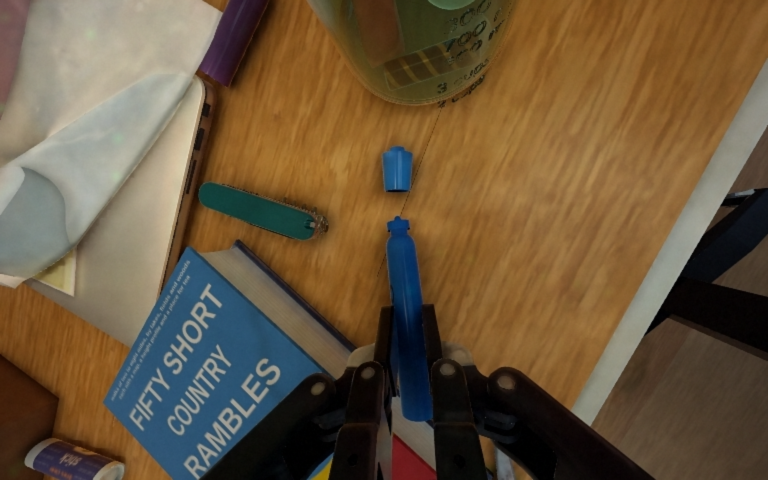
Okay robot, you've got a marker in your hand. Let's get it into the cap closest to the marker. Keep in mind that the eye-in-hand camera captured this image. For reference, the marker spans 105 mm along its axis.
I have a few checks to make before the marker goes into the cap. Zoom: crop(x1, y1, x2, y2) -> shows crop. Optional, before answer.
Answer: crop(340, 160, 480, 300)
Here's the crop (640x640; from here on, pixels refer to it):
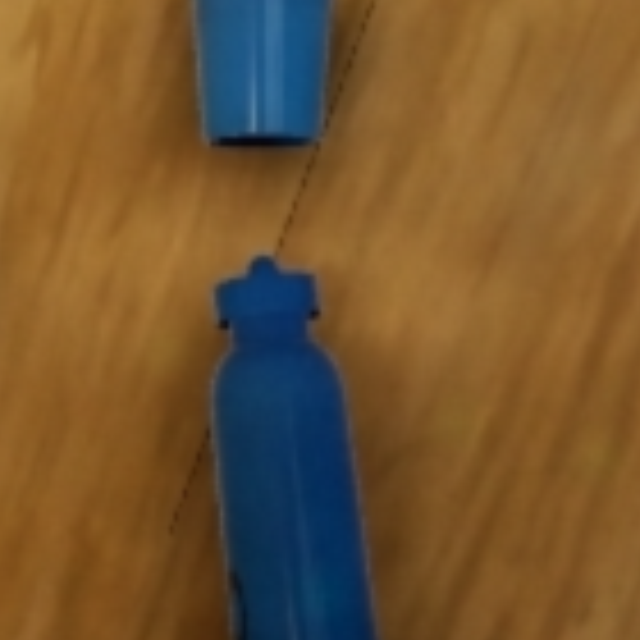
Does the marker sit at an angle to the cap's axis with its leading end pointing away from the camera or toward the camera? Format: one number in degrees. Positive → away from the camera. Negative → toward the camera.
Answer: +11
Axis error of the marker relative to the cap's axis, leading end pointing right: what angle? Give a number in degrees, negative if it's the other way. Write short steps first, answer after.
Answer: Leading end at [261, 255]
30 mm back along its center line: [288, 495]
If it were straight, that would be at [261, 492]
The difference has a component of 27.2 px right
At about 8.05 px/mm, that's 27.2 / 8.05 = 3.4 mm
Its back end leans asin(3.4 / 30) = 7° that way, so its leading end points left
So: -7
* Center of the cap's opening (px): [261, 141]
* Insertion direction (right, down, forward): [0.00, -1.00, -0.08]
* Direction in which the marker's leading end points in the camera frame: [-0.11, -0.99, 0.11]
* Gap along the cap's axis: 14.8 mm
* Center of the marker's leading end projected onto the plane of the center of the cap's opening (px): [261, 135]
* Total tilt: 13 degrees
